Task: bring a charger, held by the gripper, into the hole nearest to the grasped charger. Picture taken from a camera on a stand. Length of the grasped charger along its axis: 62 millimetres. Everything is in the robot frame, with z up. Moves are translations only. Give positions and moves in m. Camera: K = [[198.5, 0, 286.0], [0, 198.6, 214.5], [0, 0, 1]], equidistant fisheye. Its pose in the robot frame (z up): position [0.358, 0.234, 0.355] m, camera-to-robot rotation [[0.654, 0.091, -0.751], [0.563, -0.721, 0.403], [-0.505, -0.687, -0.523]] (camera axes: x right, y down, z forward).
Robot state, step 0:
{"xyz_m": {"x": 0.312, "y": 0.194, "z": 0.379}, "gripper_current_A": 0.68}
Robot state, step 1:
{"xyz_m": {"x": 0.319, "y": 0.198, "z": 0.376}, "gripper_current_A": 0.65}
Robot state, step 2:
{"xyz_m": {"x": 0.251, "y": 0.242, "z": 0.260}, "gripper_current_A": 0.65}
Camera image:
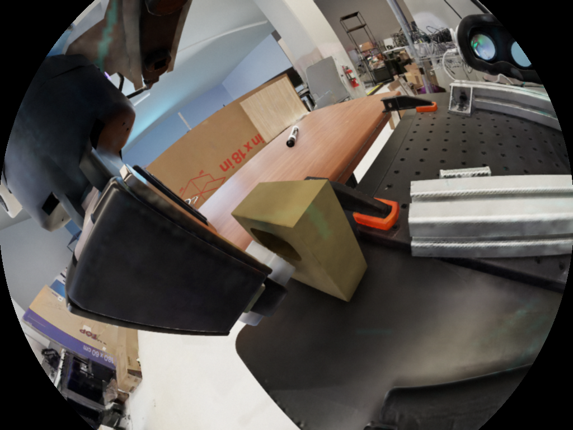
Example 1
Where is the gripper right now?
{"x": 0.251, "y": 0.242, "z": 0.260}
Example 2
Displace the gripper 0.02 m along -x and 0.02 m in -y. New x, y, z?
{"x": 0.231, "y": 0.222, "z": 0.260}
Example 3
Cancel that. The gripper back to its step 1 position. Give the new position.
{"x": 0.319, "y": 0.198, "z": 0.376}
